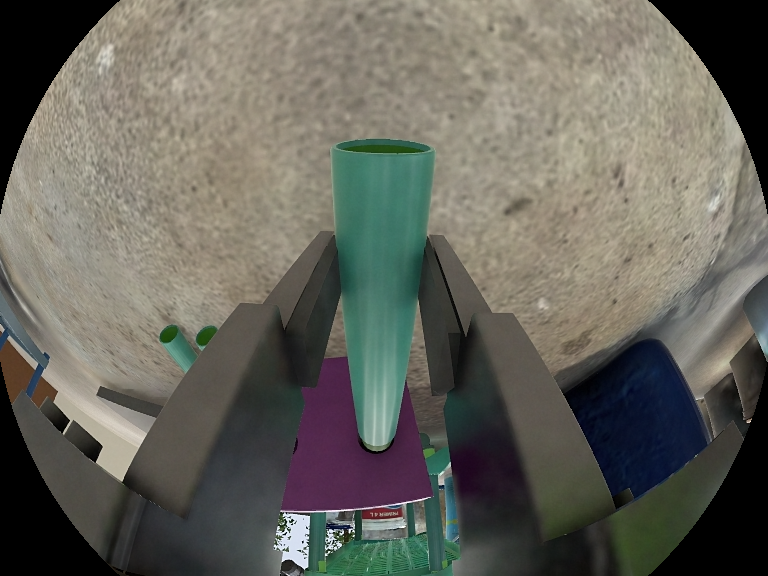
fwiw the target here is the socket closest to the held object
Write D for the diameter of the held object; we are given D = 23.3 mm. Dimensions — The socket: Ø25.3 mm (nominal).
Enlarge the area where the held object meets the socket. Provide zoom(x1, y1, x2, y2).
zoom(320, 390, 430, 500)
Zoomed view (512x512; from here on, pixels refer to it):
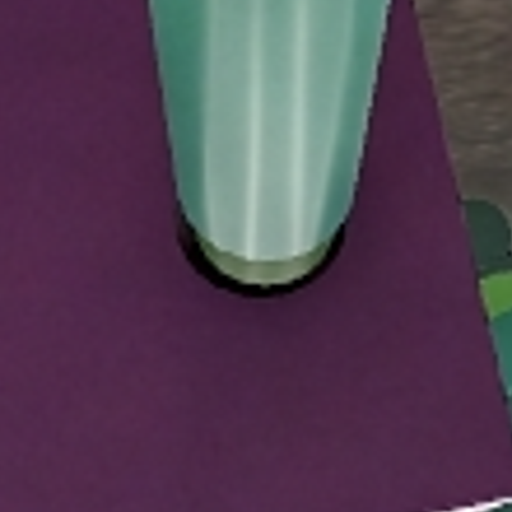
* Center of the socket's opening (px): x=260, y=217
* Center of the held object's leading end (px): x=265, y=223
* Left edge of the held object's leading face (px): x=195, y=221
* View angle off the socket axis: 16 degrees
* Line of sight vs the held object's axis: 19 degrees
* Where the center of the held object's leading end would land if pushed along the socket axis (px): x=265, y=227
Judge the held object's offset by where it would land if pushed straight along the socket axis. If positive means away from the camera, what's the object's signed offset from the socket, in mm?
-1.7 mm
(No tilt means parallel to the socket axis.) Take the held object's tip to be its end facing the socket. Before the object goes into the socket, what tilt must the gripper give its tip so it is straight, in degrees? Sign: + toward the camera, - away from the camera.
-3°
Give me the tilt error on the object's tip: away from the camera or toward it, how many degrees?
Toward the camera, 3°
